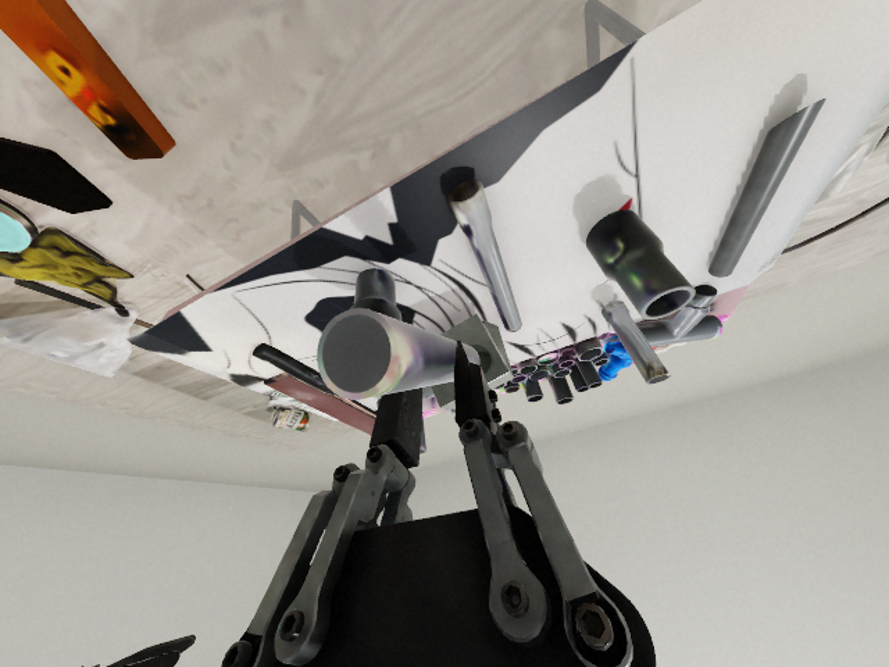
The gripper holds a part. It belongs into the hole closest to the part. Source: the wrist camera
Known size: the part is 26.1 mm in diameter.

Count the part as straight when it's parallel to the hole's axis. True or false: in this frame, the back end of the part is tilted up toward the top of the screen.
False

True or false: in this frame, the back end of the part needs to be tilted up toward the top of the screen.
True

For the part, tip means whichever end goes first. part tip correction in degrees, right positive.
2

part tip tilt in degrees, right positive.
-2

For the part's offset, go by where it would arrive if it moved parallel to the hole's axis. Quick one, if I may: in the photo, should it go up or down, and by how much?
Up, 9 mm

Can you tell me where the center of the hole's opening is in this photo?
(474, 360)

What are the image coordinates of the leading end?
(462, 361)

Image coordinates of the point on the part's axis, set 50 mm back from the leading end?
(444, 360)

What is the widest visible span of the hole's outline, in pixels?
33 px

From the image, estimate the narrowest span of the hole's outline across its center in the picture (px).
32 px

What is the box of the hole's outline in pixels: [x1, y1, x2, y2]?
[458, 344, 491, 377]

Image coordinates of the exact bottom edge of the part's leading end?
(463, 379)

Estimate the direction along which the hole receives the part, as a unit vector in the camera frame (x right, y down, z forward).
[0.32, 0.26, 0.91]

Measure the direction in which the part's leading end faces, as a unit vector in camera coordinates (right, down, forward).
[0.27, 0.11, 0.96]

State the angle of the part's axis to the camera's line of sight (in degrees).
12°

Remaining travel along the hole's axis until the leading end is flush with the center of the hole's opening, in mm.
Unclear from this far: about 33 to 61 mm. A closer look would help.

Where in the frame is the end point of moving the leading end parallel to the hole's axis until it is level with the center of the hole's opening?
(477, 370)

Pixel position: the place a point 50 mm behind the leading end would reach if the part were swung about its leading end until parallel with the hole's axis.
(441, 347)
